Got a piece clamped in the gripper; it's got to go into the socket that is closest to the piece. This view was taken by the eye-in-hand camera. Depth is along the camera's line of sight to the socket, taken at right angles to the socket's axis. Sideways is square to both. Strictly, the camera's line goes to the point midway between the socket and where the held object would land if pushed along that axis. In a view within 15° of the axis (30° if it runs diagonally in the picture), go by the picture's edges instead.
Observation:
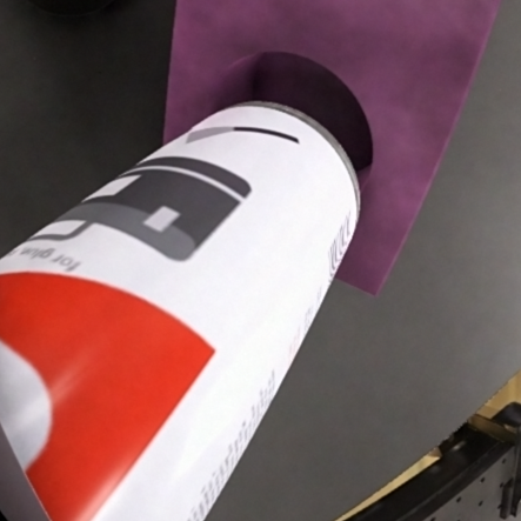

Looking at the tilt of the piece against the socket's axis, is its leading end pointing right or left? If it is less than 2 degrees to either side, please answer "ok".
ok

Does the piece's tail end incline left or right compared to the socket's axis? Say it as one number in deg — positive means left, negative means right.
-1

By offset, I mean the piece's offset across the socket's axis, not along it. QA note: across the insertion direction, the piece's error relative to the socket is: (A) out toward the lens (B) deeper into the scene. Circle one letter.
B

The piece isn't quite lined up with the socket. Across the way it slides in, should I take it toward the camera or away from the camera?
toward

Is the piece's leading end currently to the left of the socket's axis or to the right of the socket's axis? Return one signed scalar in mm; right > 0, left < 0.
7.0

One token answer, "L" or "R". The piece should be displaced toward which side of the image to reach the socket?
L

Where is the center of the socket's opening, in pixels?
(282, 142)

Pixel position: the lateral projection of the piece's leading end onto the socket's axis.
(264, 159)

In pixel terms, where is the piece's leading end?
(268, 191)

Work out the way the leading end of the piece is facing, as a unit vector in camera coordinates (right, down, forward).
[0.42, -0.43, 0.80]

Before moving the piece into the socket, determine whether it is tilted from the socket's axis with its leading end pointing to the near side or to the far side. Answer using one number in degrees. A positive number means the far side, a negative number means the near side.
4

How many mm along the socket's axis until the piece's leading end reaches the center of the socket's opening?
12.0 mm

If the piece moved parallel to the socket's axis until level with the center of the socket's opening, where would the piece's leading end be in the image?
(285, 173)

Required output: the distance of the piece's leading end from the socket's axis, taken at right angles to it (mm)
9.7 mm
